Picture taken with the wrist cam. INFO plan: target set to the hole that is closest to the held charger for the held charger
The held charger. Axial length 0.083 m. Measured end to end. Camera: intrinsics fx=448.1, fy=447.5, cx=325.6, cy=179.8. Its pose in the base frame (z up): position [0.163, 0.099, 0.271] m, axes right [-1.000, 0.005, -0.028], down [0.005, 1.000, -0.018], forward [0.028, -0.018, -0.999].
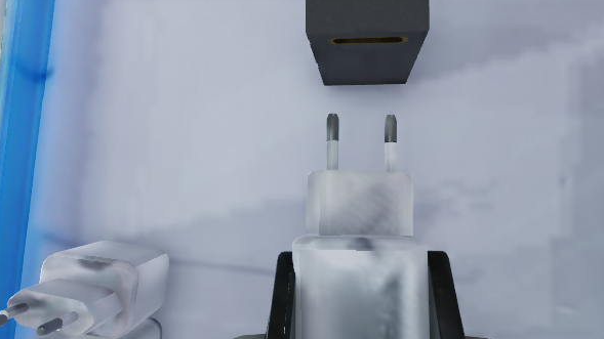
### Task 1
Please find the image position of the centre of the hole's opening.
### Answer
(368,40)
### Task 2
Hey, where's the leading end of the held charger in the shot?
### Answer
(361,113)
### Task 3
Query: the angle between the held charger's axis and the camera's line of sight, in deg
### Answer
75
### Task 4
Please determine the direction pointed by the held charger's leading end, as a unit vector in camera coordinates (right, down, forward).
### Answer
[0.01, -0.99, 0.11]
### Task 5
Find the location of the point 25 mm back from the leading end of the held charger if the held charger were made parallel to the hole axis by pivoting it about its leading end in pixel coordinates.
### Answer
(362,192)
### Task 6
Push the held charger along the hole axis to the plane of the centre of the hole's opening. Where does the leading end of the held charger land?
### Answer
(361,30)
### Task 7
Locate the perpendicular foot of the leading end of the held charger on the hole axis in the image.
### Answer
(368,118)
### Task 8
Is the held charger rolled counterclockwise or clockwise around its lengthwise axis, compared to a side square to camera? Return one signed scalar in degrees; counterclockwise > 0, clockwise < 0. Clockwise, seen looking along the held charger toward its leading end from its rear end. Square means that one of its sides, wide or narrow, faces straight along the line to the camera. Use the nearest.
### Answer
-6
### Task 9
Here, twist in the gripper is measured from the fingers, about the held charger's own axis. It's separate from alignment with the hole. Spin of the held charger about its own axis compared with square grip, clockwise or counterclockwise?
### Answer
clockwise
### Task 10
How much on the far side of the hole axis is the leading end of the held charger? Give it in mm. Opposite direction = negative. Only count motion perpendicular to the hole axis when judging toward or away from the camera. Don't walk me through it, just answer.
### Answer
-10.0
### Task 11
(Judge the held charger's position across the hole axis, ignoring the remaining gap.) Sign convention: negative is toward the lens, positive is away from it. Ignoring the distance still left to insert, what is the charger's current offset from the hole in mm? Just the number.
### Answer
-10.0
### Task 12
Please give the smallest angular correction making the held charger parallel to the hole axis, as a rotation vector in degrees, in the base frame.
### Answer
[-6, 0, 1]
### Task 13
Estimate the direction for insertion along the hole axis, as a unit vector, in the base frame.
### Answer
[0.00, -1.00, 0.00]
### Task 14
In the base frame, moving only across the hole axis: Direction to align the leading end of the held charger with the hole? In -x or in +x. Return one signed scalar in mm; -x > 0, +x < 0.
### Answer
2.8
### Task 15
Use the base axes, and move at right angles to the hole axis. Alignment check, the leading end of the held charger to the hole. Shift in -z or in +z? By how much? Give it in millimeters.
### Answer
9.8 mm -z
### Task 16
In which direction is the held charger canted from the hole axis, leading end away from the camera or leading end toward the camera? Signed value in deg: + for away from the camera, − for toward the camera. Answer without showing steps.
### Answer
6
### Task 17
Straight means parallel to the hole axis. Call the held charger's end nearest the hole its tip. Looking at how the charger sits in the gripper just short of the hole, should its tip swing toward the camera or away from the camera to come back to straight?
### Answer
Its tip should swing 6° toward the camera.
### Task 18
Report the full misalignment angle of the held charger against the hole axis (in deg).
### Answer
6
